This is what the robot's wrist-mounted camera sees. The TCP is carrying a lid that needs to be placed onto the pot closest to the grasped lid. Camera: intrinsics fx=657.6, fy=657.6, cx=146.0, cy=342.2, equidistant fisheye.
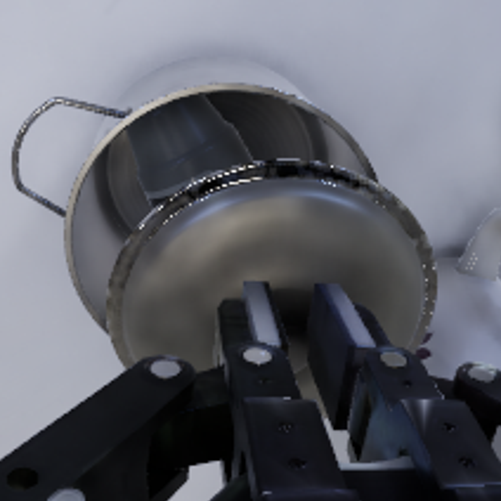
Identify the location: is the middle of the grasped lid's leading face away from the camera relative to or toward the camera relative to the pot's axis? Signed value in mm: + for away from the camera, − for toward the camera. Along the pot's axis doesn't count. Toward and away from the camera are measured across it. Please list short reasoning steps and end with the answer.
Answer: Leading end at (275, 314), pot at (228, 245)
Gap along the axis ≈ 13.2 mm
Pushed straight on, it lands at (269, 291)
Its miss has a component of 54.8 px away from the camera
Scale that way ≈ 3.0 px/mm
Offset = 54.8 / 3.0 = 18.3 mm
So: 18.3
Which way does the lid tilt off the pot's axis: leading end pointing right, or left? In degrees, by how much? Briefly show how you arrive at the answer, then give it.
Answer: Leading end at (275, 314)
10 mm back along its center line: (280, 337)
If it were straight, that would be at (281, 333)
The difference has a component of 1.5 px left
At about 3.67 px/mm, that's 1.5 / 3.67 = 0.4 mm
Its rear end leans asin(0.4 / 10) = 2° that way, so its leading end points right
So: right, 2 deg
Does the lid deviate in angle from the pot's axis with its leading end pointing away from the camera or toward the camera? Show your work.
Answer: Leading end at (275, 314)
10 mm back along its center line: (280, 337)
If it were straight, that would be at (281, 333)
The difference has a component of 3.3 px away from the camera
At about 3.05 px/mm, that's 3.3 / 3.05 = 1.1 mm
Its rear end leans asin(1.1 / 10) = 6° that way, so its leading end points toward the camera
So: toward
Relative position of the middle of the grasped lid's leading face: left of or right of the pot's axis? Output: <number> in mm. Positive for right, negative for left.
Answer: 8.4
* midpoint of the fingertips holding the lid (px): (285, 316)
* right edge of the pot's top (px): (386, 206)
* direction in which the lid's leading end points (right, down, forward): [0.03, -0.64, 0.76]
